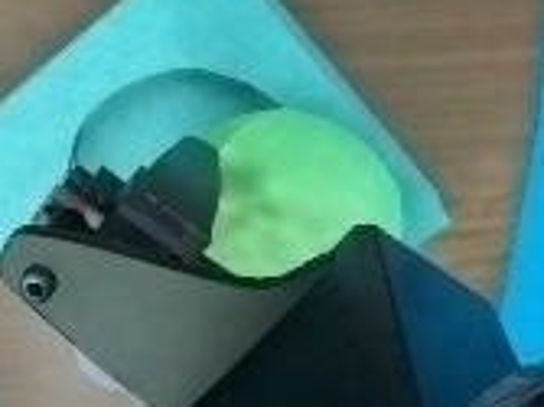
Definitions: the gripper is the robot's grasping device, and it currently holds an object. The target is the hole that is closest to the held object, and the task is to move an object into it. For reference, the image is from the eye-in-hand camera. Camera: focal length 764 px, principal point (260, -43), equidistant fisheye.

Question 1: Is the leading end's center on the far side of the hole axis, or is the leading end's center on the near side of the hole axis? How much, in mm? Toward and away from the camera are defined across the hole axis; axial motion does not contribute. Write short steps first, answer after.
Leading end at (273, 227), hole at (190, 196)
Gap along the axis ≈ 2.7 mm
Pushed straight in, it lands at (273, 222)
Its miss has a component of 13.9 px to the far side
Scale that way ≈ 3.45 px/mm
Offset = 13.9 / 3.45 = 4.0 mm
Answer: 4.0 mm to the far side
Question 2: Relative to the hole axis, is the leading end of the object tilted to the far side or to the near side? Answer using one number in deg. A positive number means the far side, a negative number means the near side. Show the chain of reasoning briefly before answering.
Leading end at (273, 227)
20 mm back along its center line: (273, 265)
If it were straight, that would be at (272, 266)
The difference has a component of 1.8 px to the near side
At about 3.69 px/mm, that's 1.8 / 3.69 = 0.5 mm
Its tail end leans asin(0.5 / 20) = 1° that way, so its leading end points to the far side
Answer: 1
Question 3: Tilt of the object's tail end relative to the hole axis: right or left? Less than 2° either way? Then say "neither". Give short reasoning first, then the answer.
Leading end at (273, 227)
20 mm back along its center line: (273, 265)
If it were straight, that would be at (272, 266)
The difference has a component of 0.6 px right
At about 4.37 px/mm, that's 0.6 / 4.37 = 0.1 mm
Its tail end leans asin(0.1 / 20) = 0° that way
Answer: neither
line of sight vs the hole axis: 26°
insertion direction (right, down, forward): [0.03, -0.13, 0.99]
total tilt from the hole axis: 1°
